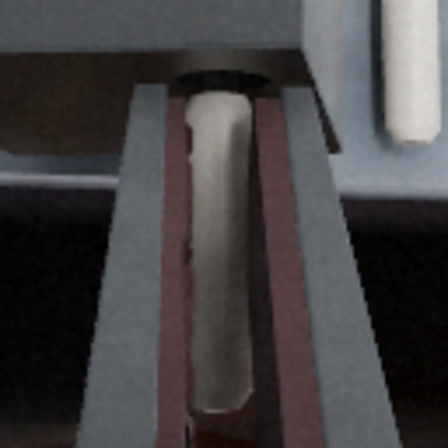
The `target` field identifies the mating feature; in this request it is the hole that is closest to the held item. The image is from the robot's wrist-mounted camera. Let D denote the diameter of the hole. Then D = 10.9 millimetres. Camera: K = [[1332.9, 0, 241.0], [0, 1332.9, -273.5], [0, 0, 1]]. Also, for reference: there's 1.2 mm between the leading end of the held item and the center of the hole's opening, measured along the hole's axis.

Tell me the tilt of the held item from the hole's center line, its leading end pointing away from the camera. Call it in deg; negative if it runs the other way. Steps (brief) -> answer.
If it were straight, the held item would be seen about 78° from end-on
It's seen about 78° from end-on
Its rear end leans 78 - 78 = 0°
Answer: 0
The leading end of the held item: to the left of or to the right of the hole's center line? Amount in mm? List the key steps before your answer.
Leading end at [218, 94], hole at [222, 80]
Gap along the axis ≈ 1.2 mm
Pushed straight in, it lands at [218, 83]
Its miss has a component of 3.8 px to the left
Scale that way ≈ 8.59 px/mm
Offset = 3.8 / 8.59 = 0.4 mm
Answer: 0.4 mm left
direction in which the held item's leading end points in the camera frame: [0.01, -0.89, 0.46]
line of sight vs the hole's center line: 78°
